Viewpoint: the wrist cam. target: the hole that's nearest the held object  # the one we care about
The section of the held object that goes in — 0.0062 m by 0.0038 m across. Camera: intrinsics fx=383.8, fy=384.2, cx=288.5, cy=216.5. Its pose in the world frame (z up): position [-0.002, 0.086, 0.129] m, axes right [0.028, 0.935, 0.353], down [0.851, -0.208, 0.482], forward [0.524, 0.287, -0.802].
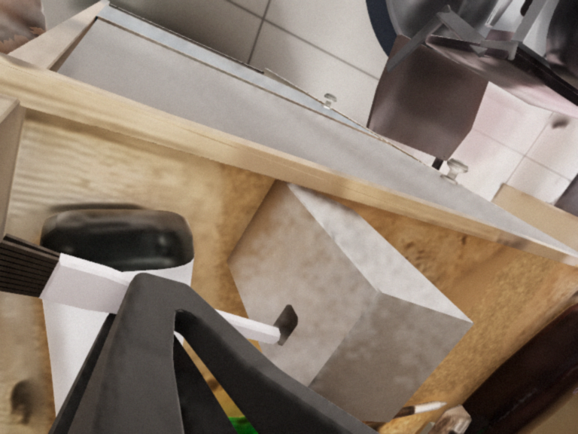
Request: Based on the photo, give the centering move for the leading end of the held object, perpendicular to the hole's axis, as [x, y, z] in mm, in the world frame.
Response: [-3.5, 2.5, -0.6]
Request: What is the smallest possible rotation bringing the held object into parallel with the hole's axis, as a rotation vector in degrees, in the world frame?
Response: [-2, 1, 2]
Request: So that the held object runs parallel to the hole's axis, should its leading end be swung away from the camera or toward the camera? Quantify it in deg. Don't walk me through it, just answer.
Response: away, 0.1°
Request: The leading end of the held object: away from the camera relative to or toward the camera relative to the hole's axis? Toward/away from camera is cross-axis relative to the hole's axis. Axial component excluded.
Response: away
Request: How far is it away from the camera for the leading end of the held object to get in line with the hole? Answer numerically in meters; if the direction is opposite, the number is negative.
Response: -0.002
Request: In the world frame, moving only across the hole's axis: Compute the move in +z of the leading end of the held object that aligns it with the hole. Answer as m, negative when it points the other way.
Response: -0.001
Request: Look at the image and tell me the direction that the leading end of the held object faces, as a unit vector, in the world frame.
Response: [0.61, 0.79, 0.03]
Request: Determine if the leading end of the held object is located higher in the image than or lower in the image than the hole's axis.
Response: lower
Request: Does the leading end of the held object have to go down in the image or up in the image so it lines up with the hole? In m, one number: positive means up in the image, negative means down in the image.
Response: 0.004
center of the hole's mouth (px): (284, 324)
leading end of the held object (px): (278, 336)
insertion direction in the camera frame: [0.78, 0.32, 0.54]
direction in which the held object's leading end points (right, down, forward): [0.77, 0.37, 0.52]
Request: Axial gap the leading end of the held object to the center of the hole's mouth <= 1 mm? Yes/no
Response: yes
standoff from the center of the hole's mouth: 0.000 m
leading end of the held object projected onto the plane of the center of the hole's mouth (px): (278, 336)
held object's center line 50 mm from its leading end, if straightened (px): (106, 303)
